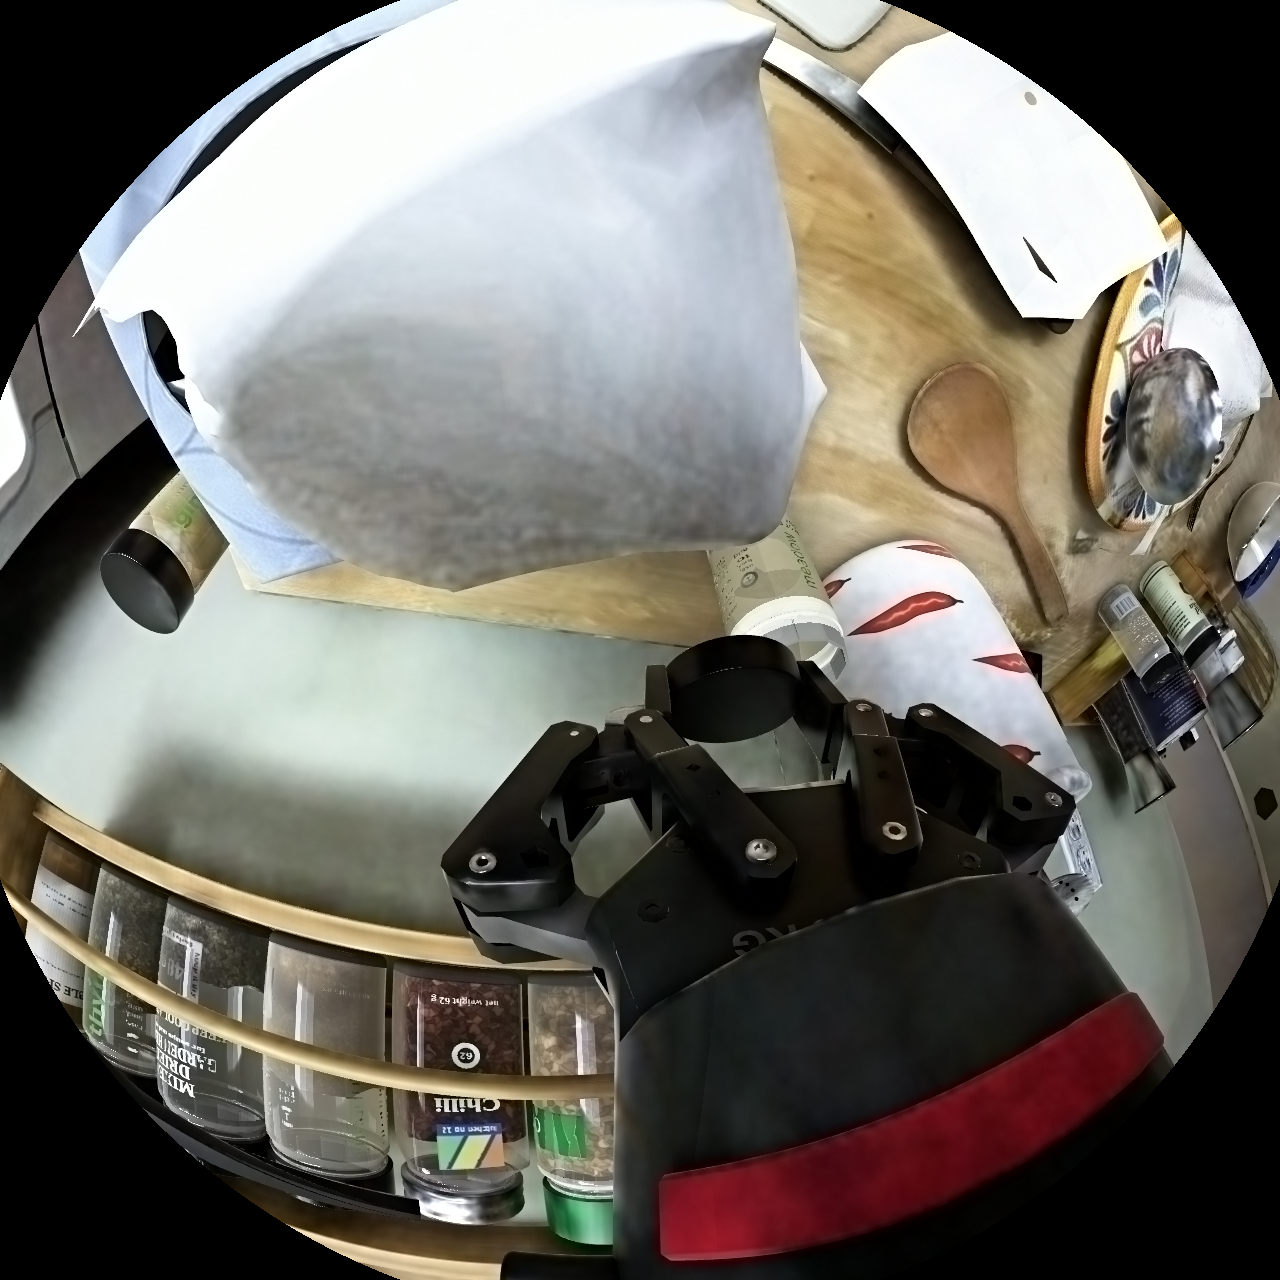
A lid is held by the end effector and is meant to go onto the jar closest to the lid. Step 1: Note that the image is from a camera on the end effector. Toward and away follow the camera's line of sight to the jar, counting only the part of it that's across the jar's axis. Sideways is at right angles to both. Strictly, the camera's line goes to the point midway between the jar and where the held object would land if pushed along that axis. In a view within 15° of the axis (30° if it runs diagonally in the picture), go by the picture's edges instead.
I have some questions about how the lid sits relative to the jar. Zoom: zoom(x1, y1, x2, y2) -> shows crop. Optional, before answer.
zoom(500, 420, 950, 870)
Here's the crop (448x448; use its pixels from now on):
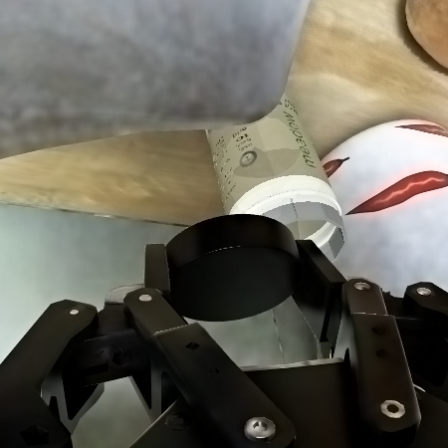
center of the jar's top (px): (294, 253)
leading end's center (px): (228, 258)
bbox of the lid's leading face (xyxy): [159, 213, 295, 294]
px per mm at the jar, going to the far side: 1.4
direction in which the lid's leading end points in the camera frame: [-0.04, -0.76, 0.65]
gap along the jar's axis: 4.1 mm
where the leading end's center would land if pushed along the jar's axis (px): (226, 249)
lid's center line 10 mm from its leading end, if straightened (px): (232, 281)

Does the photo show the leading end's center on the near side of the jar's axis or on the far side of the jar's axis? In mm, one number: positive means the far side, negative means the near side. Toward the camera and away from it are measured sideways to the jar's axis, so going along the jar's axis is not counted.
-15.0

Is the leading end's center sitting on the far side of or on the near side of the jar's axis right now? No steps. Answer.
near side

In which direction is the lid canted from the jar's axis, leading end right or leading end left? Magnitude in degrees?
1° right

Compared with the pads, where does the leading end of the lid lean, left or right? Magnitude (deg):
1° left
